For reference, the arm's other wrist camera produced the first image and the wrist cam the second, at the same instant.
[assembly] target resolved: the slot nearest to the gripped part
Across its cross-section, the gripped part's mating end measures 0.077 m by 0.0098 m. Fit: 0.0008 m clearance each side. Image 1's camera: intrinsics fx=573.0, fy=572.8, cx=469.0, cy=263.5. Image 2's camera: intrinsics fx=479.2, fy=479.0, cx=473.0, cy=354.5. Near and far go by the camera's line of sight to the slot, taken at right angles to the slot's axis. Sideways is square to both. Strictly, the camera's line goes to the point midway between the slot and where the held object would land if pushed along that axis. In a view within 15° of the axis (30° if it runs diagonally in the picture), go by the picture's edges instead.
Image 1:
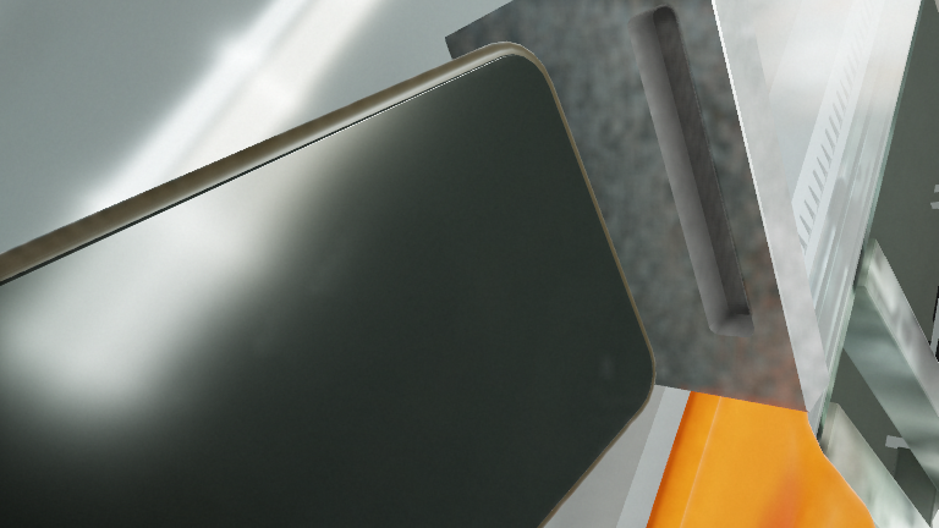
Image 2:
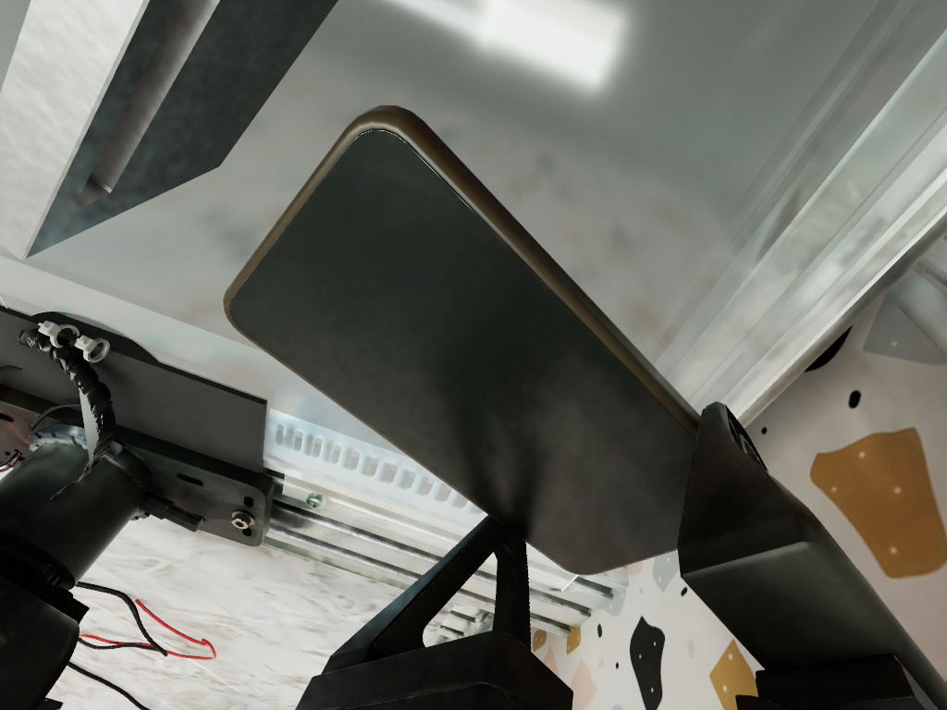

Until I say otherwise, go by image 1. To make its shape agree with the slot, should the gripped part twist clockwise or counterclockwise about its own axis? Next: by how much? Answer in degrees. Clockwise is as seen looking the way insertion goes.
Clockwise, 1°

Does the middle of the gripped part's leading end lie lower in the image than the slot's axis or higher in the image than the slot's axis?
Higher

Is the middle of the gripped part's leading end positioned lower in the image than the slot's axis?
No

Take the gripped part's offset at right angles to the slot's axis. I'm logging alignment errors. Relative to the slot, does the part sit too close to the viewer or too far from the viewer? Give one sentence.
It sits too far from the viewer.

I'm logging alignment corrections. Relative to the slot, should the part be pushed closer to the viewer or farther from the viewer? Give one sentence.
It should be pushed closer to the viewer.

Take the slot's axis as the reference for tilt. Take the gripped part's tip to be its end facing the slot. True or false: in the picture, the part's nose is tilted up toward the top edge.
True

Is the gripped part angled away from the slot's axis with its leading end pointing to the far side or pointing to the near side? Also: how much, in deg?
Near side, 2°

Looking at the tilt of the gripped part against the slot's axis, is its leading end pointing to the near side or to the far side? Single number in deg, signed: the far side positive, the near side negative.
-2
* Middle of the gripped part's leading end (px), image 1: [591, 225]
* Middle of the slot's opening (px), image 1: [694, 186]
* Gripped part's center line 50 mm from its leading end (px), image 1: [399, 374]
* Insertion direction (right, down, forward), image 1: [0.70, -0.44, 0.56]
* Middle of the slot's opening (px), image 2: [158, 79]
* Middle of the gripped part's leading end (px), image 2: [284, 212]
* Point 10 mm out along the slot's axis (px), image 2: [201, 121]
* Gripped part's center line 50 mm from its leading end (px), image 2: [440, 347]
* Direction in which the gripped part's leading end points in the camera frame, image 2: [-0.70, -0.62, -0.34]
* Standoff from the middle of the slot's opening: 32 mm
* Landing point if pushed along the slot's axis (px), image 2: [160, 94]
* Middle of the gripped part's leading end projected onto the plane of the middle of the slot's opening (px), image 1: [674, 168]

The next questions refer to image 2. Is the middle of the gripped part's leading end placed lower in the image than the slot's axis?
Yes
